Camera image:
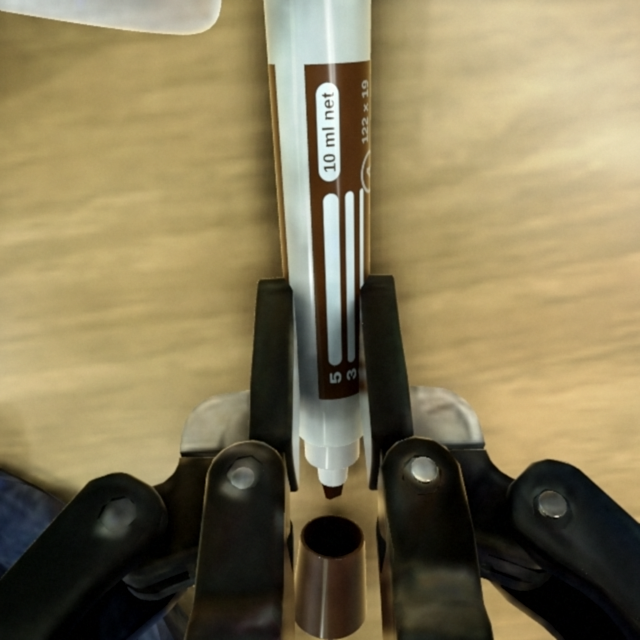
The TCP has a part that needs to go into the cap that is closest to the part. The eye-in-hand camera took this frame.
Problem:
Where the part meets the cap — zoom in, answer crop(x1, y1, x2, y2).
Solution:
crop(250, 370, 460, 580)
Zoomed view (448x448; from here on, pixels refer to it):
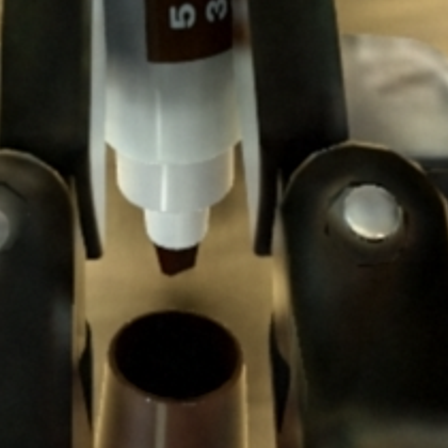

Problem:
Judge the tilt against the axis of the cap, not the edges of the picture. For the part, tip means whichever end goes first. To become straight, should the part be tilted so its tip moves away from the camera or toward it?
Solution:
It should be tilted so its tip moves toward the camera.

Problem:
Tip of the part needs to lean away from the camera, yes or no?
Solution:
No

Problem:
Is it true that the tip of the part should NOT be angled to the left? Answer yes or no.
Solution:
no

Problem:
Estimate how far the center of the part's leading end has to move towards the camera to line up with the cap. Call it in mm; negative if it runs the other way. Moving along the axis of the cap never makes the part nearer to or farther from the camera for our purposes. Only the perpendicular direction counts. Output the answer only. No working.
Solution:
4.1

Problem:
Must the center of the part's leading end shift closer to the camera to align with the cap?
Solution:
Yes

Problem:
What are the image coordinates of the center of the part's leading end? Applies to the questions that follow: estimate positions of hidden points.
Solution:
(181, 274)

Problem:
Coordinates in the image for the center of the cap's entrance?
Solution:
(175, 353)

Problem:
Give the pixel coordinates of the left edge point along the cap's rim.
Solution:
(113, 349)

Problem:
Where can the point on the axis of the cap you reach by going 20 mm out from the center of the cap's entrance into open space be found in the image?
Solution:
(183, 202)

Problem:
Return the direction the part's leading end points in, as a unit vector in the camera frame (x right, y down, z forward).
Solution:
[0.03, 0.91, 0.41]

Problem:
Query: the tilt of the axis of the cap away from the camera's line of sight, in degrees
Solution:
49

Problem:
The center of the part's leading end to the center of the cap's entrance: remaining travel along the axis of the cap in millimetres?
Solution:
7.6 mm

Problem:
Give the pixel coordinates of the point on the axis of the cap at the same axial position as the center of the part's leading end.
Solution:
(178, 297)

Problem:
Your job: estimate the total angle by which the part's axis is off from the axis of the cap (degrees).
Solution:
4
